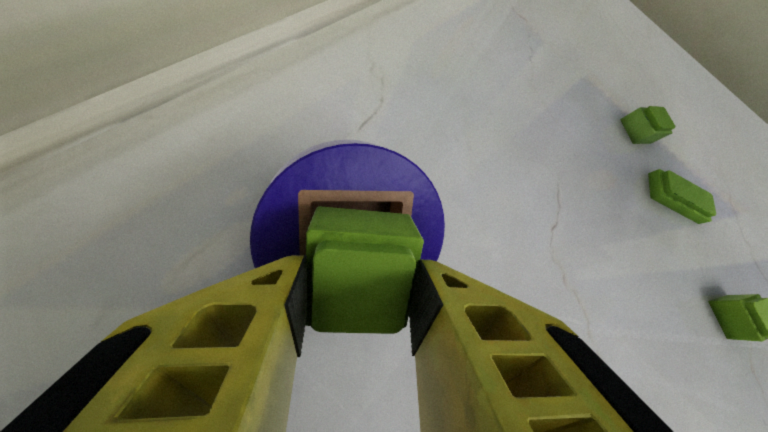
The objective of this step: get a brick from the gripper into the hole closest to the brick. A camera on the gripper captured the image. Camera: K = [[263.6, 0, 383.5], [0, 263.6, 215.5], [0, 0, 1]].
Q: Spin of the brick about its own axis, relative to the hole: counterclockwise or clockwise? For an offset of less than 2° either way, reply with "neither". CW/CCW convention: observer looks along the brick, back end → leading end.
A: Clockwise
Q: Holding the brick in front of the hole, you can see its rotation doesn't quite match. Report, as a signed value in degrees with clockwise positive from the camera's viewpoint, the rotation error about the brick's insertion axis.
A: +2.6 degrees
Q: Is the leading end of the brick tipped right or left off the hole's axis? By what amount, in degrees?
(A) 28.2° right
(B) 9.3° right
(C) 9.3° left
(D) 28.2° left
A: B
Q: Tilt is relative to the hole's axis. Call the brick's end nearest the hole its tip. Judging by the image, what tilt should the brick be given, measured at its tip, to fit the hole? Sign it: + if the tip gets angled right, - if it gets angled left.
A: -9.3°
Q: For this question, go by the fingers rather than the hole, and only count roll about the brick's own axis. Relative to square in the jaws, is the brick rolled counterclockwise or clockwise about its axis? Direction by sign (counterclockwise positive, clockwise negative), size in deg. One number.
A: -1.2
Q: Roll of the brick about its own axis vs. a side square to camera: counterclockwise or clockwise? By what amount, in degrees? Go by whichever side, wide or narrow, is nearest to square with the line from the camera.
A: 7.8° clockwise
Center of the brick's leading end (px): [360, 251]
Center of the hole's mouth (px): [356, 244]
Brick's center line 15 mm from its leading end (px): [361, 276]
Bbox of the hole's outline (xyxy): [310, 201, 403, 286]
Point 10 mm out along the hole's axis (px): [362, 256]
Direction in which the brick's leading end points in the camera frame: [-0.10, -0.36, 0.93]
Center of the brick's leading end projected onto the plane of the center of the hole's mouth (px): [357, 244]
